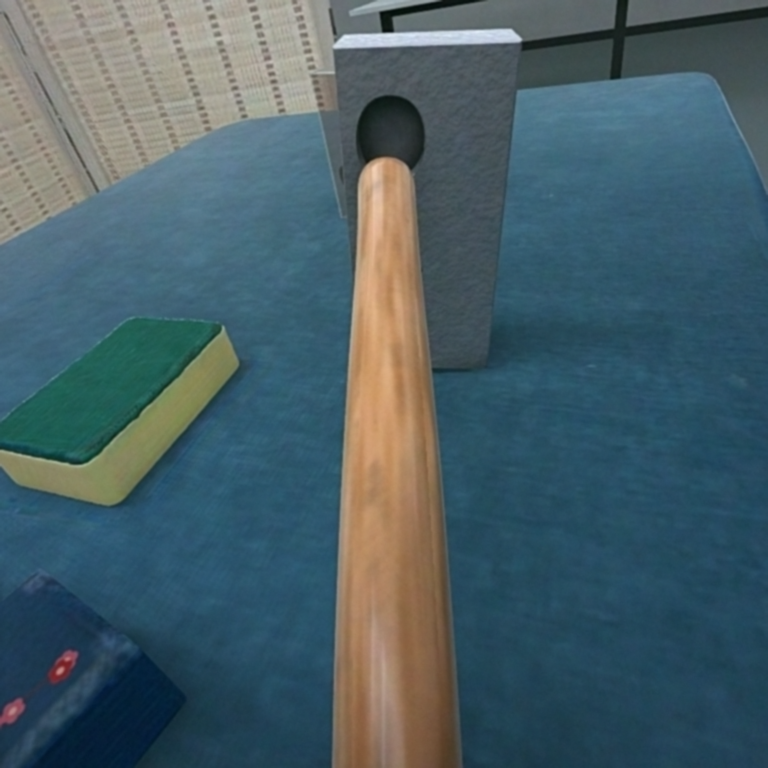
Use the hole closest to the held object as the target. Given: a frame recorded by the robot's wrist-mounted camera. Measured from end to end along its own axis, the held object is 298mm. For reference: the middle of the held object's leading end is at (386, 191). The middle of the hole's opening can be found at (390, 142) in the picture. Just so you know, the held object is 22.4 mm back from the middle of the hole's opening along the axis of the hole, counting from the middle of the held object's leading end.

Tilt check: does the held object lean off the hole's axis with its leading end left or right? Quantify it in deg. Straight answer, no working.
left, 5°

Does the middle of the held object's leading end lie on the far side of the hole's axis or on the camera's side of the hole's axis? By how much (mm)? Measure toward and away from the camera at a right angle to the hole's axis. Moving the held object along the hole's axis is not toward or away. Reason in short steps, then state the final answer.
Leading end at (386, 191), hole at (390, 142)
Gap along the axis ≈ 22.4 mm
Pushed straight in, it lands at (390, 171)
Its miss has a component of 28.7 px away from the camera
Scale that way ≈ 2.64 px/mm
Offset = 28.7 / 2.64 = 10.9 mm
Final answer: far side, 10.9 mm

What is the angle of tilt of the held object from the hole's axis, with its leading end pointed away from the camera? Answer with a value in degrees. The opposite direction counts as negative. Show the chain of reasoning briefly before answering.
If it were straight, the held object would be seen about 20° from end-on
It's seen about 26° from end-on
Its back end leans 26 - 20 = 6° away from the camera, so its leading end points towards the camera
Final answer: -6

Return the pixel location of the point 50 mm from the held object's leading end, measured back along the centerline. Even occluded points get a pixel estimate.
(387, 268)

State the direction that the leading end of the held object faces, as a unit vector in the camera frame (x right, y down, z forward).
[-0.01, -0.72, 0.69]
